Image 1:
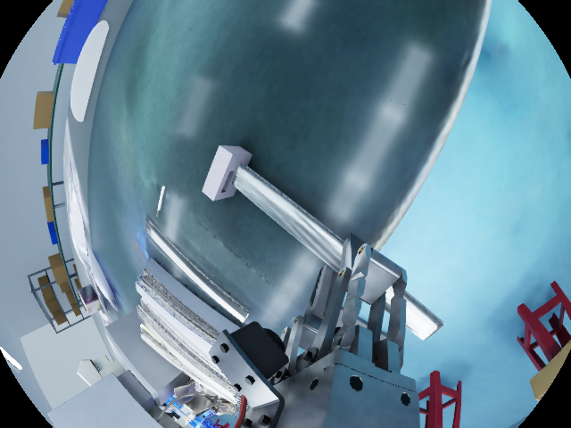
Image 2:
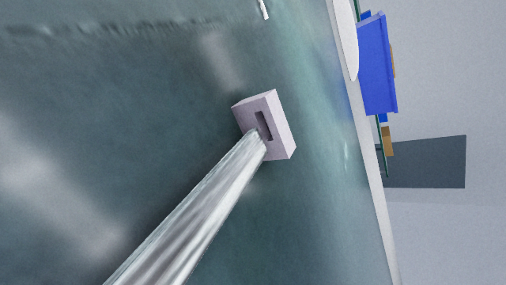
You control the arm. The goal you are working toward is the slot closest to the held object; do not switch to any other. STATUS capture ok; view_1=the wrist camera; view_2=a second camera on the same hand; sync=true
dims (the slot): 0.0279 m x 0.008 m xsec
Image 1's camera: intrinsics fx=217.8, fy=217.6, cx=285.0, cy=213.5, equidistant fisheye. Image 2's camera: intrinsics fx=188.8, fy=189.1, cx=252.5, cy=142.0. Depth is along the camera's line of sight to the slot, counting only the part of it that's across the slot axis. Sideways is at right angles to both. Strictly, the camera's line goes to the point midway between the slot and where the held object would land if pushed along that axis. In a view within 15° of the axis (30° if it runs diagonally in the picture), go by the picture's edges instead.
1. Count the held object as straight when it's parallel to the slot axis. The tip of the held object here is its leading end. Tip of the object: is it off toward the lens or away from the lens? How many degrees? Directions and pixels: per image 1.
Away from the lens, 4.0°
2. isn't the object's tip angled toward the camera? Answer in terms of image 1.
no
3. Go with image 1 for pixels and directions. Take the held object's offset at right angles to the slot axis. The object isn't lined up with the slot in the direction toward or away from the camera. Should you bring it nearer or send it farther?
Nearer
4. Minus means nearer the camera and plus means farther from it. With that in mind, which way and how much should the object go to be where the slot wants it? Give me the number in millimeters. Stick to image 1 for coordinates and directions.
-2.6 mm
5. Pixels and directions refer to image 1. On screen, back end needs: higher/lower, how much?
Higher, 2.0°
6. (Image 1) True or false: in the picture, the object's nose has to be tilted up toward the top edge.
False
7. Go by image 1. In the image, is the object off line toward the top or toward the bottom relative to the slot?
Toward the top
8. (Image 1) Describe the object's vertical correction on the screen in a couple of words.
Move it down
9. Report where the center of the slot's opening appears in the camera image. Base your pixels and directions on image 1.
(227, 181)
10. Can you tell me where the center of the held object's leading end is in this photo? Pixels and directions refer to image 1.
(237, 173)
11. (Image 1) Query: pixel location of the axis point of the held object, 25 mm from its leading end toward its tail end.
(252, 186)
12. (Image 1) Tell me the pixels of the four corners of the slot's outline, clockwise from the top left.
(229, 171), (234, 170), (225, 191), (220, 192)
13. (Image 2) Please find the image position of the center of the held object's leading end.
(259, 141)
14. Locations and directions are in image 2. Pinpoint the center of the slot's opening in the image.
(263, 126)
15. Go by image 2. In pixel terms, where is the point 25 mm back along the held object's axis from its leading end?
(247, 156)
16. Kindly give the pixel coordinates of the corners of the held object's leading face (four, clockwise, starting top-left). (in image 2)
(250, 128), (256, 126), (268, 153), (261, 154)
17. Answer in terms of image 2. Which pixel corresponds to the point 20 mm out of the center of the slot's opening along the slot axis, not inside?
(253, 138)
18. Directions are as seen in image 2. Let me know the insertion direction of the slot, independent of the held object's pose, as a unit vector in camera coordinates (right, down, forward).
[0.46, -0.49, 0.74]
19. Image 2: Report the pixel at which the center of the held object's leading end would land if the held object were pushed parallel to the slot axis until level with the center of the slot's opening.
(260, 139)
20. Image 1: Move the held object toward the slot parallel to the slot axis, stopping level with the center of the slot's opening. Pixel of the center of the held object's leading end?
(236, 172)
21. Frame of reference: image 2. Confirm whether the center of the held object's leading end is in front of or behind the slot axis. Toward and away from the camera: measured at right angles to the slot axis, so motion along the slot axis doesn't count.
behind
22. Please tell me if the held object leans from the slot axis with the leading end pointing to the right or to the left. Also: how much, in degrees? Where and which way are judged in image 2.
2.2 deg left
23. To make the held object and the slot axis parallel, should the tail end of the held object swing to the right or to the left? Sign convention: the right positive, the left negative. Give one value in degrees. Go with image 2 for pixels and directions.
-2.2
